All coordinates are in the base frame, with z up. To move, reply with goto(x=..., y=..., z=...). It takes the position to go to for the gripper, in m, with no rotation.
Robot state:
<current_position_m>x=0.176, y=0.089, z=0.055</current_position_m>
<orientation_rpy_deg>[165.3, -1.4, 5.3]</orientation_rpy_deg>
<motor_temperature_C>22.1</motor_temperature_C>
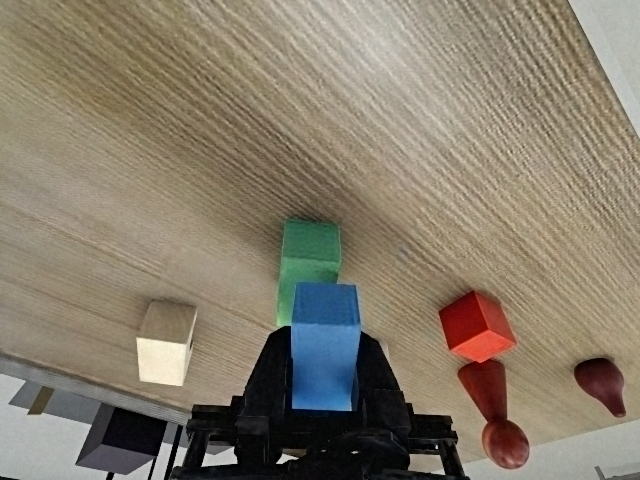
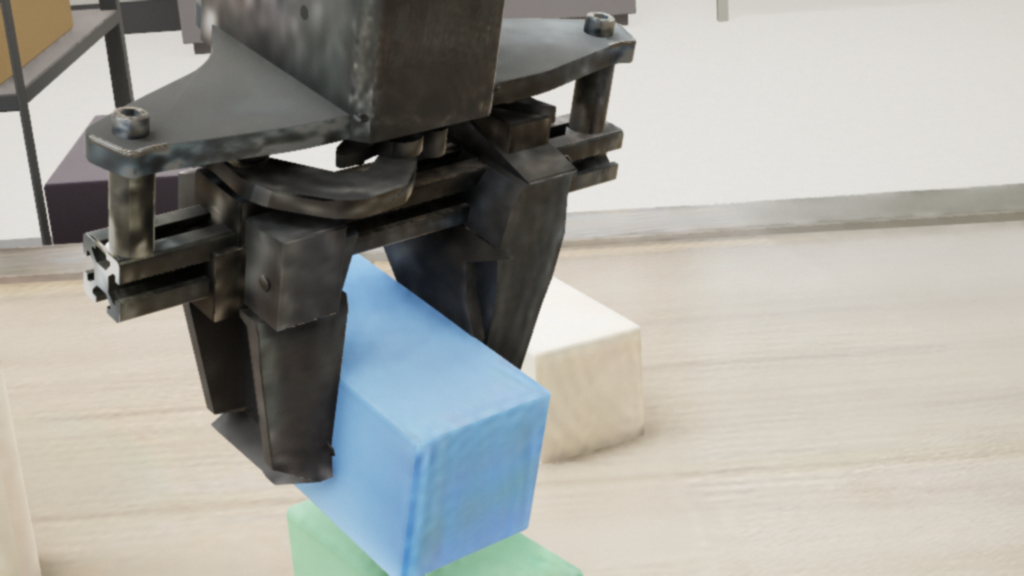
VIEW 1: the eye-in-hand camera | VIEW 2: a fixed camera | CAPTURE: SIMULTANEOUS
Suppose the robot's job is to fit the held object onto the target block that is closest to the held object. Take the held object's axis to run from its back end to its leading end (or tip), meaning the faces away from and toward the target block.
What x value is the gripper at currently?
0.176 m

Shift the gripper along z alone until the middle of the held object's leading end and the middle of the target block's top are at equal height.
goto(x=0.176, y=0.089, z=0.039)

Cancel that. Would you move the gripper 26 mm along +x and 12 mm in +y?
goto(x=0.202, y=0.101, z=0.055)
